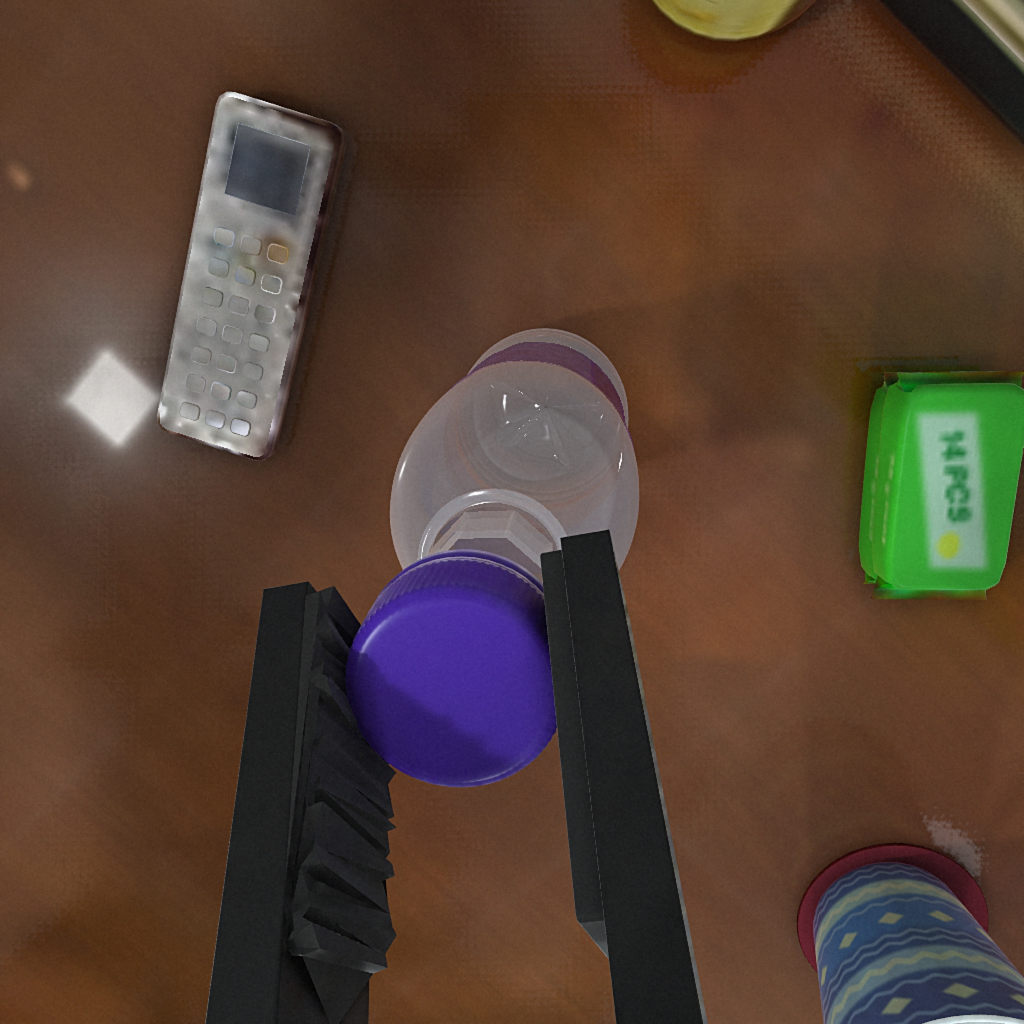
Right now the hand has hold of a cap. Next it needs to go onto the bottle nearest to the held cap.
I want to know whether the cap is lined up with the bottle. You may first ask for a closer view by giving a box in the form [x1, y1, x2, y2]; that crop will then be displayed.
[340, 430, 660, 750]
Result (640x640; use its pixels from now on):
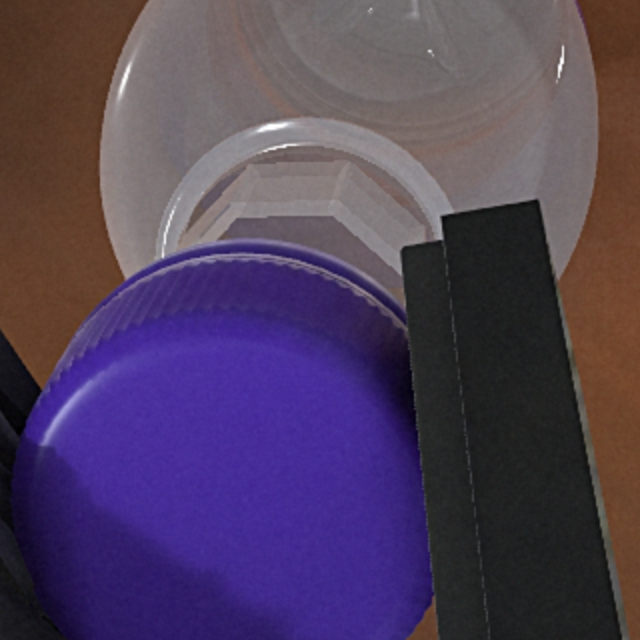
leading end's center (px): [256, 425]
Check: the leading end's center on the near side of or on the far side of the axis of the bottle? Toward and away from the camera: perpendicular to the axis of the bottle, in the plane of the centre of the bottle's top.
near side
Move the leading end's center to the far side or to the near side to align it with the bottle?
far side
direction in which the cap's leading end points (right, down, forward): [0.07, -0.28, 0.96]
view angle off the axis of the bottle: 21°
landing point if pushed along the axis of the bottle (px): [296, 301]
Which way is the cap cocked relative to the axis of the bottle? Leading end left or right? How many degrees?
1° left
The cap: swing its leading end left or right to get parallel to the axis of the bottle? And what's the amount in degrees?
1° right
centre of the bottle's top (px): [291, 325]
